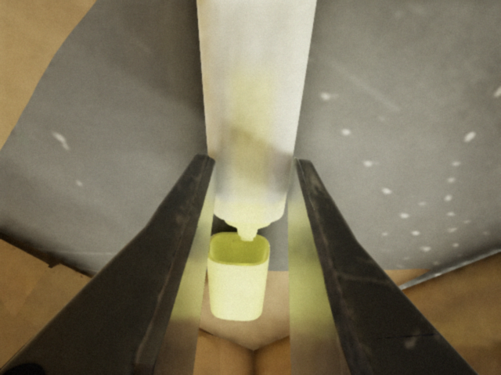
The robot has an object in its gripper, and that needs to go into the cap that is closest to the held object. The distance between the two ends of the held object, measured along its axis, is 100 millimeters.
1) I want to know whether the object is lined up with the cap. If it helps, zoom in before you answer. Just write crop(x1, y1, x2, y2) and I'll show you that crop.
crop(180, 140, 320, 280)
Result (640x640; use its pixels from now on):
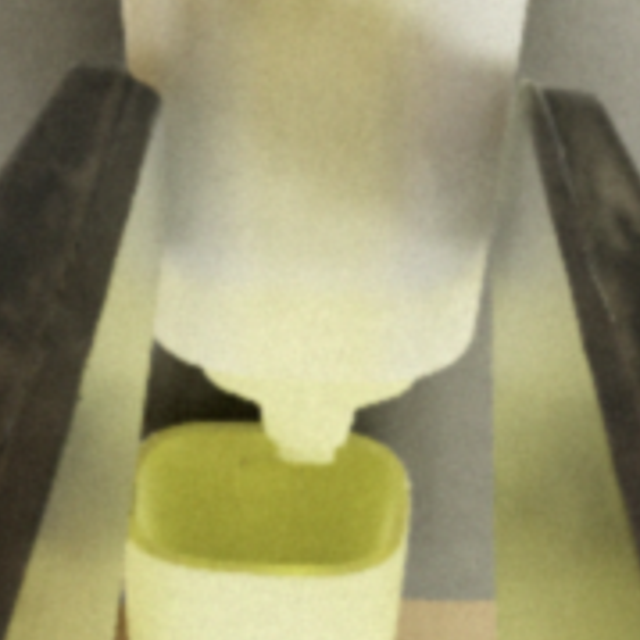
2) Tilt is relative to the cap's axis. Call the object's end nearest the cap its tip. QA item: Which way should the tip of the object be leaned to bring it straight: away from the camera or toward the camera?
The tip should be leaned 8° toward the camera.
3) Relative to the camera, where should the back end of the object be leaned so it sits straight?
Away from the camera
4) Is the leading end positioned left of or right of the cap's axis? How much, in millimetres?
right, 3.2 mm
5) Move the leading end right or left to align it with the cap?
left
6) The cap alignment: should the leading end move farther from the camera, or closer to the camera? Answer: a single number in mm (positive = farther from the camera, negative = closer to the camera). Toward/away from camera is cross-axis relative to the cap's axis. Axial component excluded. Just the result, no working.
-2.4
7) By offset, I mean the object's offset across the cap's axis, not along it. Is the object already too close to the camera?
No
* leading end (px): (306, 456)
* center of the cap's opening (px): (265, 496)
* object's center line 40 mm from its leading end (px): (318, 134)
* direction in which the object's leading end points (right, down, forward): [-0.03, 0.63, 0.78]
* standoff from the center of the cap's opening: 2.3 mm
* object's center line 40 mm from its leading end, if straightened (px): (325, 75)
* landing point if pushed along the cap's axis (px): (305, 474)
